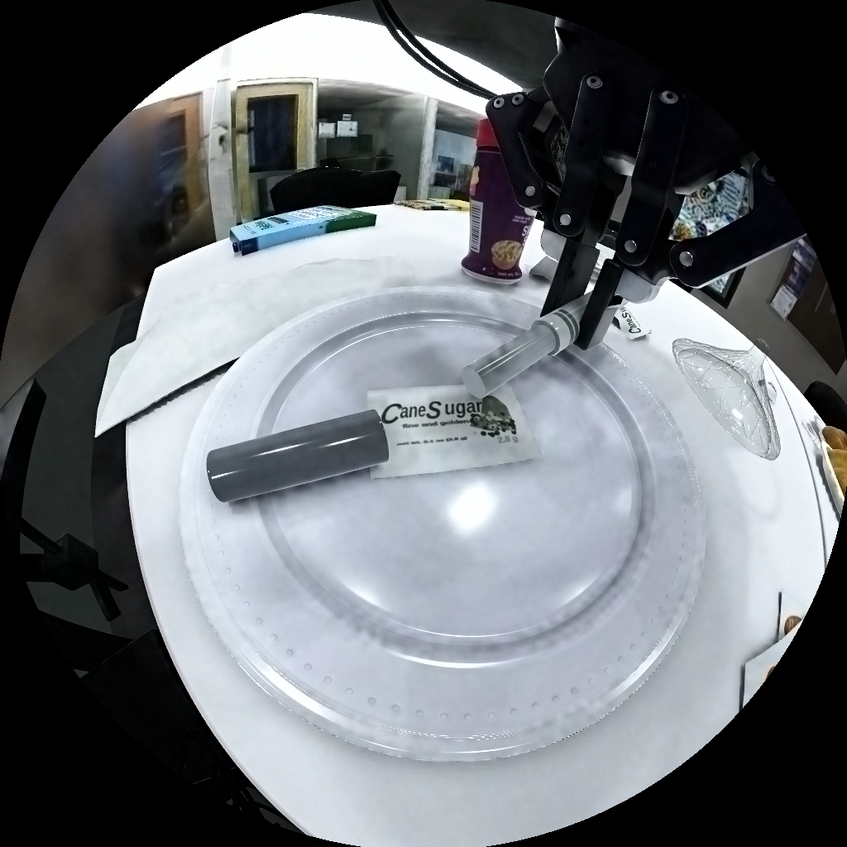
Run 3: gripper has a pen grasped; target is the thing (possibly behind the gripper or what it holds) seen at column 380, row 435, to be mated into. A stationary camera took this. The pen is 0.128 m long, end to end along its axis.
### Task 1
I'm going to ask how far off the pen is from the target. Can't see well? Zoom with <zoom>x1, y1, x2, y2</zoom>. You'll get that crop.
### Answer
<zoom>300, 280, 590, 570</zoom>
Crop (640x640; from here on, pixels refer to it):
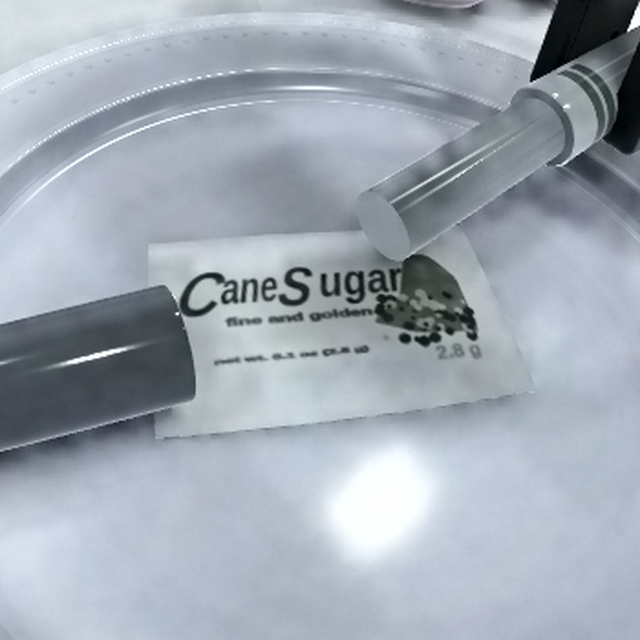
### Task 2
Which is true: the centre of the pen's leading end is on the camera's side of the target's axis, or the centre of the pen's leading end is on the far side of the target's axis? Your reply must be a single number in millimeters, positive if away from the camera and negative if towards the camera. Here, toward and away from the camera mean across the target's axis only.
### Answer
-0.7
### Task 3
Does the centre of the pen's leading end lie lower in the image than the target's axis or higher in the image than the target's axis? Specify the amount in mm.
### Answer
higher, 8.6 mm
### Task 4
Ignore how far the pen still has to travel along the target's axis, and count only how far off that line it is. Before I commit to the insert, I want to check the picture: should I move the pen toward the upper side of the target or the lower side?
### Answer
Move it toward the lower side in the picture.
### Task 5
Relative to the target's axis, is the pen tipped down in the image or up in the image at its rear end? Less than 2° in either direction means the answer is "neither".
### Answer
up
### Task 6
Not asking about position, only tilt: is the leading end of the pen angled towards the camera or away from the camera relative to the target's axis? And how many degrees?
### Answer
away, 1°
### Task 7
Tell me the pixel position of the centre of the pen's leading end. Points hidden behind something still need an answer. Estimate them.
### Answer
(382, 226)
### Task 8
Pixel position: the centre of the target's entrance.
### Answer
(176, 343)
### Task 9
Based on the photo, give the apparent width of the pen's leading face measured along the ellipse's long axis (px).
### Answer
79 px
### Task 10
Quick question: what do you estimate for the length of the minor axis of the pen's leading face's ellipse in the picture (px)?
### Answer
38 px
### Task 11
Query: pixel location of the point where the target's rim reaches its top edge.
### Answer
(163, 286)
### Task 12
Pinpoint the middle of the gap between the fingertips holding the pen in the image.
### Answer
(599, 114)
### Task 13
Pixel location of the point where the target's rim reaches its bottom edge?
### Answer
(190, 399)
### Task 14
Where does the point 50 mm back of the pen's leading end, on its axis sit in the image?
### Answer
(584, 100)
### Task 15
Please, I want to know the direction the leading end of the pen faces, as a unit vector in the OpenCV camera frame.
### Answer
[-0.80, 0.52, -0.29]
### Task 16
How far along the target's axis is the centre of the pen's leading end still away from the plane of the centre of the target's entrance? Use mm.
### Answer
30.9 mm
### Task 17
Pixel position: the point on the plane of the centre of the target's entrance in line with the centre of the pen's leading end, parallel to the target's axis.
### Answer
(161, 273)
